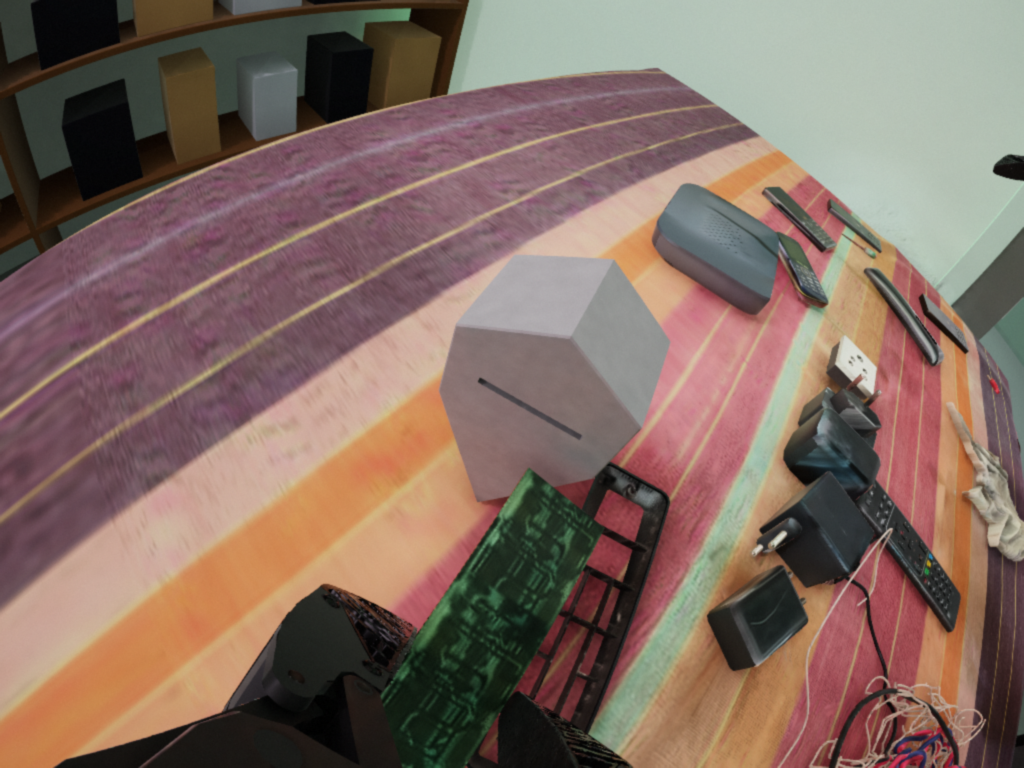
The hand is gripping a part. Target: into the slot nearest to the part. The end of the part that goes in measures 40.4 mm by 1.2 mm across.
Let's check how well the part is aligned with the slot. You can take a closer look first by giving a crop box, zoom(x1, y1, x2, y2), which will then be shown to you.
zoom(270, 248, 790, 768)
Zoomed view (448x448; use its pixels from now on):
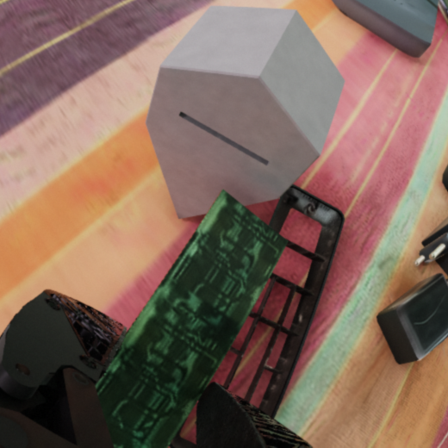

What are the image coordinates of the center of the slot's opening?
(224, 138)

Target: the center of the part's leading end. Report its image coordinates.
(256, 216)

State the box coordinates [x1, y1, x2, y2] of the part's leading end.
[221, 188, 288, 241]

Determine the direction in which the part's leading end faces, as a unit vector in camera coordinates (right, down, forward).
[0.50, -0.67, 0.56]

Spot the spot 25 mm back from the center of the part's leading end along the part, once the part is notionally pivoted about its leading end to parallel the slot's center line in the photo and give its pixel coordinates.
(234, 262)

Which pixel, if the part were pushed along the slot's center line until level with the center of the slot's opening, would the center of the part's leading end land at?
(264, 198)

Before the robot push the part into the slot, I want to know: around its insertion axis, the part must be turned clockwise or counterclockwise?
Counterclockwise

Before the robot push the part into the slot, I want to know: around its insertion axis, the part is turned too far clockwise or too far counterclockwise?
Too far clockwise

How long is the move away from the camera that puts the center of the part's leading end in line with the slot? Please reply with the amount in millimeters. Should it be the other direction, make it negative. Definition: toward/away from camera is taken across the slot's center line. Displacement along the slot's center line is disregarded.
-28.4

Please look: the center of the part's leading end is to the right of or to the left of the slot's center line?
right

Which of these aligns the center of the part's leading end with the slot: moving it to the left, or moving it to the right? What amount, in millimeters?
27.4 mm left

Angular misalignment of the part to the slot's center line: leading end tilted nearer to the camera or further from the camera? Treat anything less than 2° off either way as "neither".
nearer

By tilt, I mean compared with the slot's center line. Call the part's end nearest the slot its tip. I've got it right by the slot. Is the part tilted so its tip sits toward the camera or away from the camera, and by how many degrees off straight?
Tip toward the camera, 3°

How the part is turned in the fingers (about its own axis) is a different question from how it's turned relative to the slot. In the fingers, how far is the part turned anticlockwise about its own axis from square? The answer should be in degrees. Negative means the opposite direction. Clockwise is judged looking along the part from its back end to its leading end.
-9

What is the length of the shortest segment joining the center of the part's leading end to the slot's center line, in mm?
39.5
